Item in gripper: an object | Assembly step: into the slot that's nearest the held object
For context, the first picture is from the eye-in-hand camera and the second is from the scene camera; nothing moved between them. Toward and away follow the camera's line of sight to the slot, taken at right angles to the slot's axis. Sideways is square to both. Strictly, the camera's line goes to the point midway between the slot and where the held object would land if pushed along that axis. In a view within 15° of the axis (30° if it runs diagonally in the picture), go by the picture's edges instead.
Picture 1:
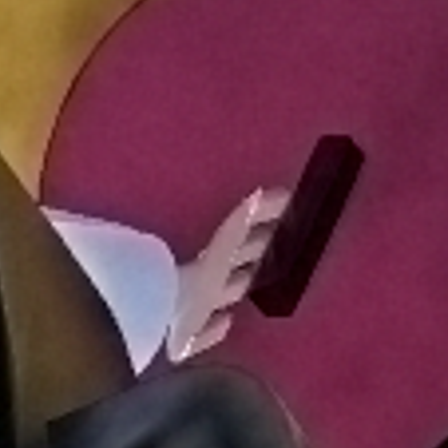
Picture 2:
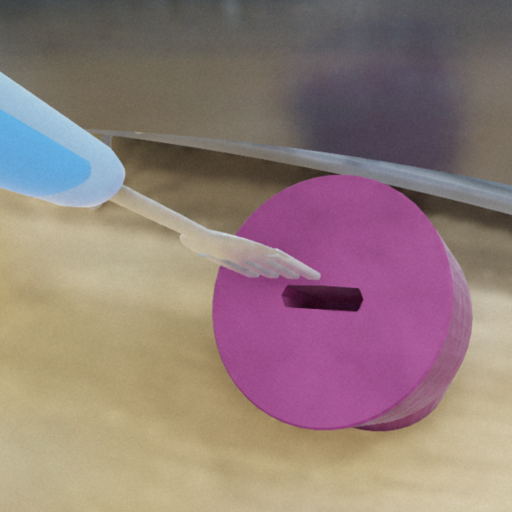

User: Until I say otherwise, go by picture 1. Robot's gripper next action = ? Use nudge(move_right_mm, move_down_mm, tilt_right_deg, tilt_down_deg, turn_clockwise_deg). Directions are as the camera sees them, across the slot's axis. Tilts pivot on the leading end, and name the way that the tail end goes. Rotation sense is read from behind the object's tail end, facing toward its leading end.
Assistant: nudge(1.5, -2.9, 0, -1, 0)

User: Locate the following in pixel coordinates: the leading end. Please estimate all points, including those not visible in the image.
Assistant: (251, 263)

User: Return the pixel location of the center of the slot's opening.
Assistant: (307, 225)

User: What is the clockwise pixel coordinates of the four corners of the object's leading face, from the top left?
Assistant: (279, 185), (292, 192), (222, 341), (209, 334)

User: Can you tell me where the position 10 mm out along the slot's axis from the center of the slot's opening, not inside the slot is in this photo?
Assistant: (292, 228)

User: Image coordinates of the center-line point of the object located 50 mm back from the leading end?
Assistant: (141, 304)

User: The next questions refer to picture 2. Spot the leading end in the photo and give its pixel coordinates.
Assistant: (283, 275)

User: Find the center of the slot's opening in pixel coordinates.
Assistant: (321, 297)

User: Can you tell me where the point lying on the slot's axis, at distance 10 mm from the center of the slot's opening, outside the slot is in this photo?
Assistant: (305, 290)

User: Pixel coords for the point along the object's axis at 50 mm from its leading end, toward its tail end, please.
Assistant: (127, 200)

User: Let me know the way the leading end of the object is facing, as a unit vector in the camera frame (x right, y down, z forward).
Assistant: [0.35, 0.14, 0.93]

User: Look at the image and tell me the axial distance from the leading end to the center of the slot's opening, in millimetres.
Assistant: 28.0 mm

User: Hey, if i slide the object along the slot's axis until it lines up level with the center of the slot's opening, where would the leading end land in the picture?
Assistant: (332, 298)

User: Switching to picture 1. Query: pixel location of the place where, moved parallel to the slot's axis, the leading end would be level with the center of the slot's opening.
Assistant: (295, 250)
